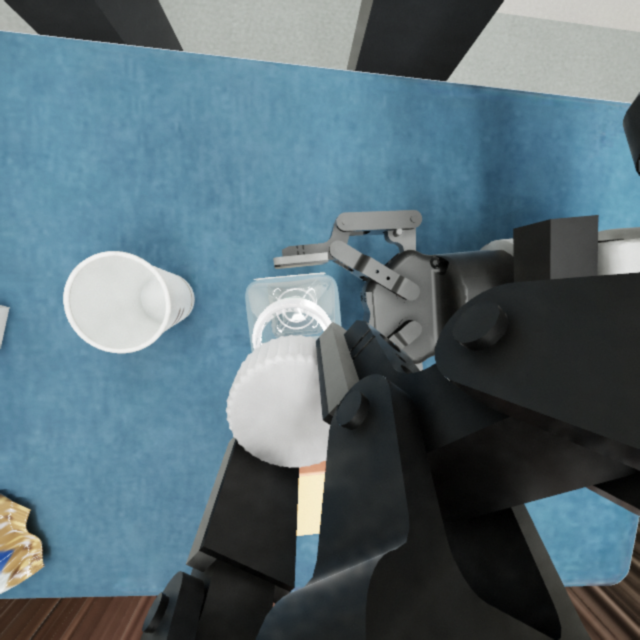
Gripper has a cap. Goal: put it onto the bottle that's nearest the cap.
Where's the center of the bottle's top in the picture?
(293, 344)

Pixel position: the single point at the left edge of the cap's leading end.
(235, 389)

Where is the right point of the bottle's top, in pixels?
(330, 344)

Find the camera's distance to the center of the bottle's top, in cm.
12.1 cm

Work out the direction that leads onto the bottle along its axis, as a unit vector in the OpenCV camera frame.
[-0.07, -0.11, 0.99]

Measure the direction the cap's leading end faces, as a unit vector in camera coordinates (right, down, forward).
[-0.04, -0.33, 0.94]

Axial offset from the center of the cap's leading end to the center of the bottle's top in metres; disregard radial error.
Hard to tell from nearly end-on: about 0.0240 to 0.0370 m. A side view would help.

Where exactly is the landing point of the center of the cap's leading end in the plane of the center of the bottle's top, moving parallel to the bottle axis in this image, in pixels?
(296, 363)

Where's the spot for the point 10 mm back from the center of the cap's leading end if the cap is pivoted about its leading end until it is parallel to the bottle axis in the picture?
(295, 401)

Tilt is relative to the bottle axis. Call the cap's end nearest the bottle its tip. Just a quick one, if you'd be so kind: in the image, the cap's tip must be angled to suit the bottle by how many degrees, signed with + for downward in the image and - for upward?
+12°

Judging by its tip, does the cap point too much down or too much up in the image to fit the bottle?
up

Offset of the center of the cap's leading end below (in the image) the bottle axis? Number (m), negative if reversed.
0.0079

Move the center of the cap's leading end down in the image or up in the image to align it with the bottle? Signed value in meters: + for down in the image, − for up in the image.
-0.0079

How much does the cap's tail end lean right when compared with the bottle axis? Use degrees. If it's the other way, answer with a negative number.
-2

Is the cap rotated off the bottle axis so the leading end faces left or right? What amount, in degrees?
2° right
